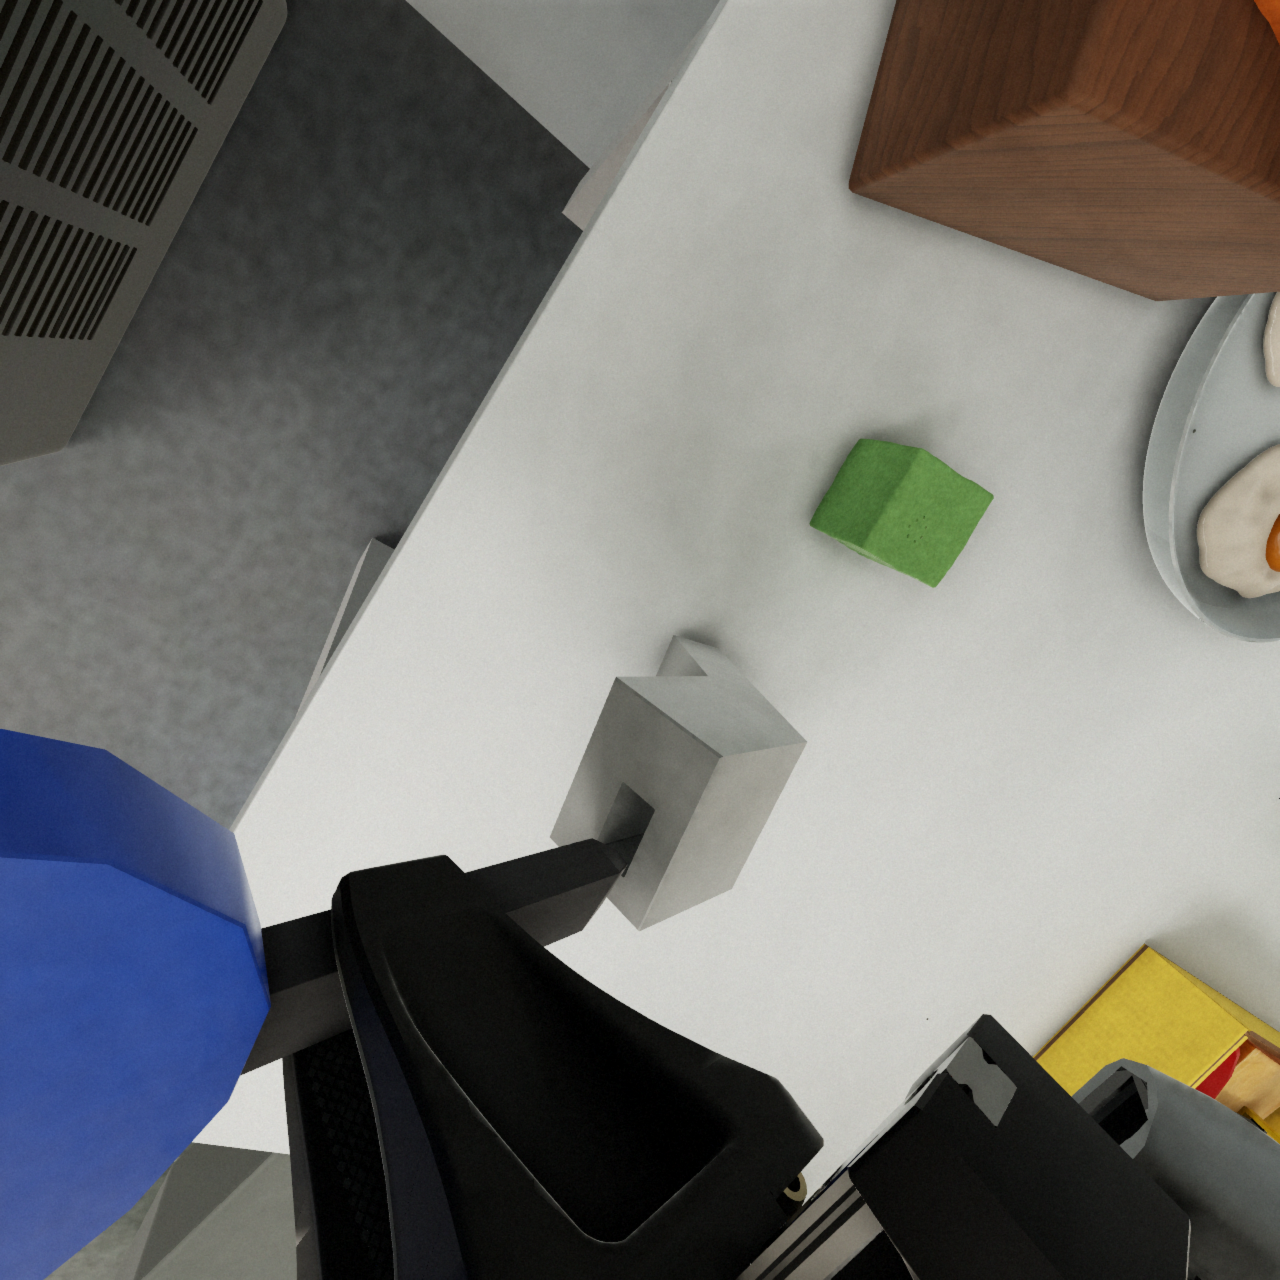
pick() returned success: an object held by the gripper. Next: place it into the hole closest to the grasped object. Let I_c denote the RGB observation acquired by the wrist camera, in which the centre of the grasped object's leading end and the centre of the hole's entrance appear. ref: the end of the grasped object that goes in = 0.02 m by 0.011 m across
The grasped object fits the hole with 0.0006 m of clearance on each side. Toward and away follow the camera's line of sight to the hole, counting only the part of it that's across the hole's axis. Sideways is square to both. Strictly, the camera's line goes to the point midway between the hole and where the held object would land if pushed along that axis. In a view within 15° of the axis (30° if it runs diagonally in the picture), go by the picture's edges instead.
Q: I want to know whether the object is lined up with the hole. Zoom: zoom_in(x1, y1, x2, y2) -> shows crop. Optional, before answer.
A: zoom_in(440, 740, 780, 1080)
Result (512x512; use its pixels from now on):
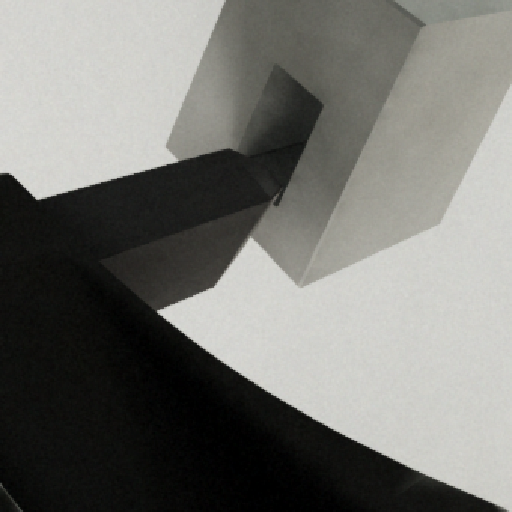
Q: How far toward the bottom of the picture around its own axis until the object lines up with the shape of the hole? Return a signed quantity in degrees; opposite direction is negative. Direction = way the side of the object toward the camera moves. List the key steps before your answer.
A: Across its leading end, its midline runs from [243, 191] to [265, 220]
Matched to the hole, that would run from [242, 193] to [266, 218]
So it's rolled about 8° toward the bottom of the picture
=> -8
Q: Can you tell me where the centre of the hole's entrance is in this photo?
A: [276, 134]
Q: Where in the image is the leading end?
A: [254, 205]
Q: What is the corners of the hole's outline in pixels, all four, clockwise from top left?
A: [275, 62], [324, 105], [276, 208], [231, 162]
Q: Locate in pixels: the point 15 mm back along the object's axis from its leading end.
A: [189, 228]
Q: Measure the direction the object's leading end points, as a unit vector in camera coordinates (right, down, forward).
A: [0.63, 0.04, 0.78]
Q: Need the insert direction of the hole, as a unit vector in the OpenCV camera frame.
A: [0.64, 0.04, 0.77]
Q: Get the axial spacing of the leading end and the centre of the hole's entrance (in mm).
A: 5.9
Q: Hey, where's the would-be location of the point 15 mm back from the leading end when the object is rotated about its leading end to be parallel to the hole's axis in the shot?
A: [188, 228]
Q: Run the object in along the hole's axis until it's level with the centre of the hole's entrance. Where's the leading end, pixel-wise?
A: [278, 197]
